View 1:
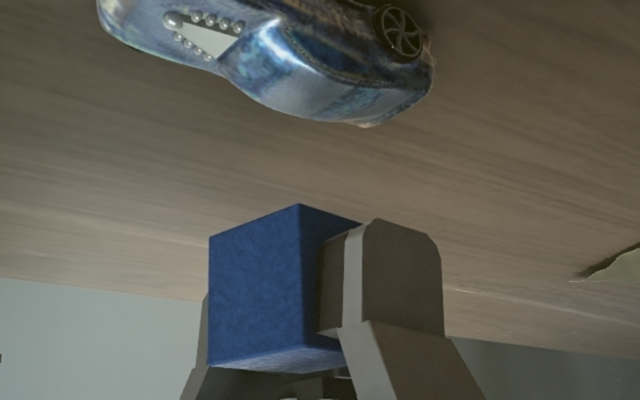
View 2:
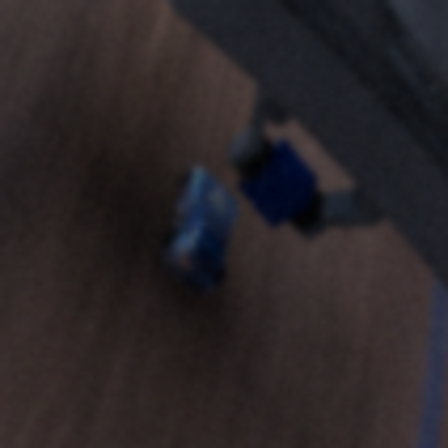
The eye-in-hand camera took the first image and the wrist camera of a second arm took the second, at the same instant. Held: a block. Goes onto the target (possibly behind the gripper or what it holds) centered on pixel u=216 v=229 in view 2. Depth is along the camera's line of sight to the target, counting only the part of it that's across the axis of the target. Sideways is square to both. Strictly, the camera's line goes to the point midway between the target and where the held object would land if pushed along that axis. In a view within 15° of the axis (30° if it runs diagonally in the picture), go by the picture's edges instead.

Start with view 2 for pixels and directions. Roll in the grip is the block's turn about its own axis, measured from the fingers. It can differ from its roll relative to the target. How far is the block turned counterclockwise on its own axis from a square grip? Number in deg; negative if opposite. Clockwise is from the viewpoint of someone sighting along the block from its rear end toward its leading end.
-9
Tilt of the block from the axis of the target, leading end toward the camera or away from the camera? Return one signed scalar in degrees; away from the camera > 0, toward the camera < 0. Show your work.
If it were straight, the block would be seen about 57° from end-on
It's seen about 56° from end-on
Its rear end leans 57 - 56 = 1° toward the camera, so its leading end points away from the camera
=> 1
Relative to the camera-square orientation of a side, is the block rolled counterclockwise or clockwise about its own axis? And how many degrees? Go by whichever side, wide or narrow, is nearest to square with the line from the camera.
Hard to tell from this view: probably between 15° clockwise and 20° counterclockwise. A closer look or another angle would help.
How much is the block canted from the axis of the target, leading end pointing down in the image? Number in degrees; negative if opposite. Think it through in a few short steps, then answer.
Leading end at [261, 194]
20 mm back along its center line: [288, 175]
If it were straight, that would be at [288, 175]
The difference has a component of 0.3 px down in the image
At about 2.34 px/mm, that's 0.3 / 2.34 = 0.1 mm
Its rear end leans asin(0.1 / 20) = 0° that way
=> 0
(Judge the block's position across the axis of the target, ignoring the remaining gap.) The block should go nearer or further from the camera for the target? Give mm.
Nearer, 5.5 mm.
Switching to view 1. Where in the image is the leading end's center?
[298, 233]
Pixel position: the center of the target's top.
[310, 100]
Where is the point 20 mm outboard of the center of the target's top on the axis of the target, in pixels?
[312, 185]
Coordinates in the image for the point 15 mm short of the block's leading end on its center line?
[300, 309]
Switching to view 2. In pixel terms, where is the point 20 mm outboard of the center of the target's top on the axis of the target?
[241, 210]
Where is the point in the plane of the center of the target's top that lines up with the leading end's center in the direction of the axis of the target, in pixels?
[220, 224]
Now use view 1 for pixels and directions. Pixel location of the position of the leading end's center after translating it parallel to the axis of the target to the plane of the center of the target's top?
[295, 90]
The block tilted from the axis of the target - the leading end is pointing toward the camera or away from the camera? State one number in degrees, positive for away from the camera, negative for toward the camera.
-1
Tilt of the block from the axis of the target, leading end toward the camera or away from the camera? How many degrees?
toward, 1°
